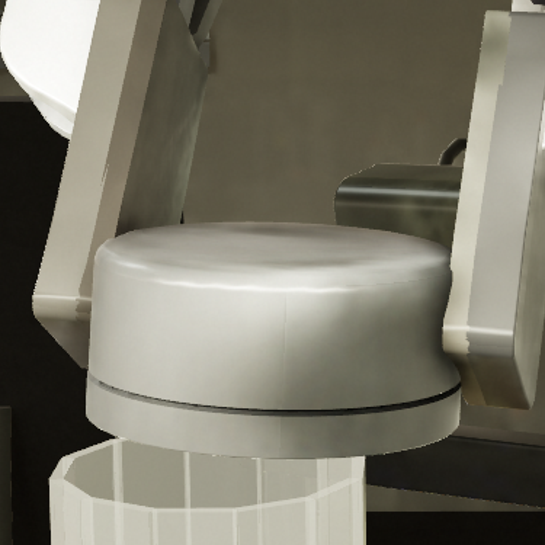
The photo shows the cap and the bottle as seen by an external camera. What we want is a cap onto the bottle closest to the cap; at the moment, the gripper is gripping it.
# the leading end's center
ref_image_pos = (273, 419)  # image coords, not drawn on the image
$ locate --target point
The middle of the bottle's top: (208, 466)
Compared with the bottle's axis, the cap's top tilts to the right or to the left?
right

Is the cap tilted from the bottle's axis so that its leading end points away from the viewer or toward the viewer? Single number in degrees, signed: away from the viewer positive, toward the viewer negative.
-1

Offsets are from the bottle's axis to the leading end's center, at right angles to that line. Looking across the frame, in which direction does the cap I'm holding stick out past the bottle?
To the right.

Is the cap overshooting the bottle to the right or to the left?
right

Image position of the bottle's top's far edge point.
(209, 427)

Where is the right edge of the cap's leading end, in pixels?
(459, 427)

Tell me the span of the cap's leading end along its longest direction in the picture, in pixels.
372 px

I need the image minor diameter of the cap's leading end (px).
82 px

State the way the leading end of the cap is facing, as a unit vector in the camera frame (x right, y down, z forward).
[-0.06, 0.99, 0.13]

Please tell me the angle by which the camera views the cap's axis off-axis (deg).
77°

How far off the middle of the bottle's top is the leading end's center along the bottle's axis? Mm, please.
4.9 mm

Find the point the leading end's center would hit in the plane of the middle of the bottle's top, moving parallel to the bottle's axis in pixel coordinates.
(274, 466)

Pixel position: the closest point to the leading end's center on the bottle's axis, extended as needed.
(207, 420)
